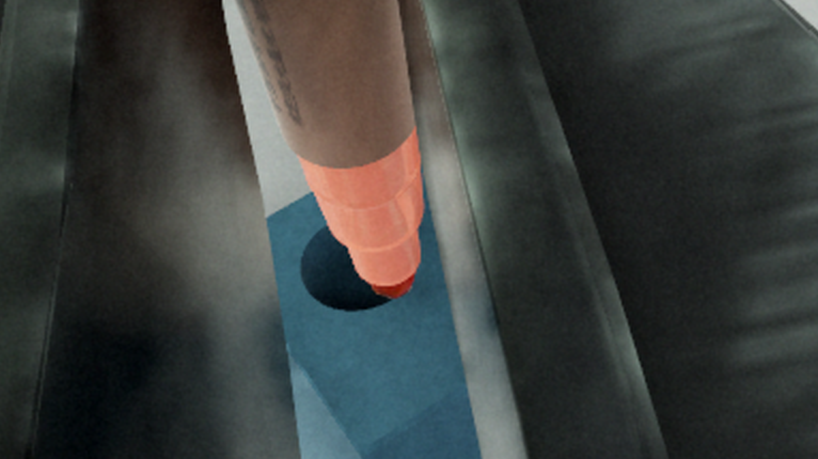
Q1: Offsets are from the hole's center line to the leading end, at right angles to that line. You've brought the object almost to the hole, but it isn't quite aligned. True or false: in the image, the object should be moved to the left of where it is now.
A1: True

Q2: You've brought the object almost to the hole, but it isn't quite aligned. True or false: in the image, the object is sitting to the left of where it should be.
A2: False

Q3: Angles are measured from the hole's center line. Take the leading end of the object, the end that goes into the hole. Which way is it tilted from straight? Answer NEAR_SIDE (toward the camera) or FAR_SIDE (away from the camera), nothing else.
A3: FAR_SIDE

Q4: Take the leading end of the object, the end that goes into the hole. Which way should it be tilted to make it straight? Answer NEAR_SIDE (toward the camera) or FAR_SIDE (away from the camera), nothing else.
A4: NEAR_SIDE

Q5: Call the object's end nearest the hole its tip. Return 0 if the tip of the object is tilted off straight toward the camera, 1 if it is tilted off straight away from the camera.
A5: 1

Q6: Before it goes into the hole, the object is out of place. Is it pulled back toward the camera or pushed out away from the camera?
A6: Pulled back

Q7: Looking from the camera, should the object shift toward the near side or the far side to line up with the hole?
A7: Far side
